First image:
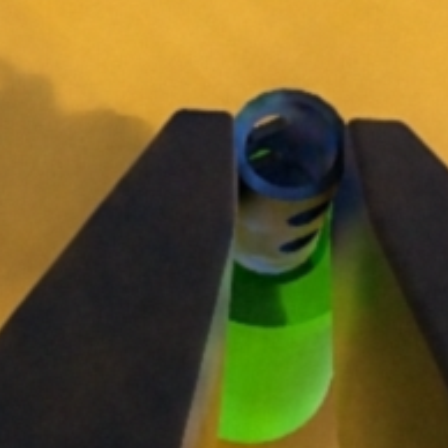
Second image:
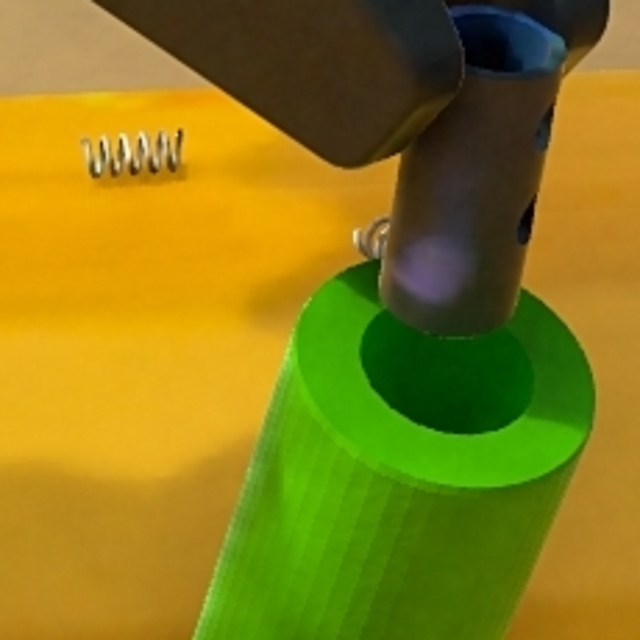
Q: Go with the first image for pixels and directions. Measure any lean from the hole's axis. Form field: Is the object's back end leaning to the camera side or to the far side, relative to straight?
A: The back end leans 9° to the camera side.
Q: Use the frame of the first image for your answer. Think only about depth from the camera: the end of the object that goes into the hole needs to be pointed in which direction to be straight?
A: Toward the camera
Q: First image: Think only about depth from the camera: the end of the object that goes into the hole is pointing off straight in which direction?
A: Away from the camera
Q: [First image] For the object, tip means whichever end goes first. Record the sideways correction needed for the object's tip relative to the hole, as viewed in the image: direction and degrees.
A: Right, 2°
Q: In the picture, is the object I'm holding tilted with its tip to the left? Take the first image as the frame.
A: Yes
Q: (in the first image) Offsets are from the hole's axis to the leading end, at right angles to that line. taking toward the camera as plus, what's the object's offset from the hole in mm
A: +2 mm
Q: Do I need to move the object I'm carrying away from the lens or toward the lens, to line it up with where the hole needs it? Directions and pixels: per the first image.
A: I need to move it away from the lens.
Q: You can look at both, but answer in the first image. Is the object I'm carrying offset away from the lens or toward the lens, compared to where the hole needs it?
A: It's offset toward the lens.
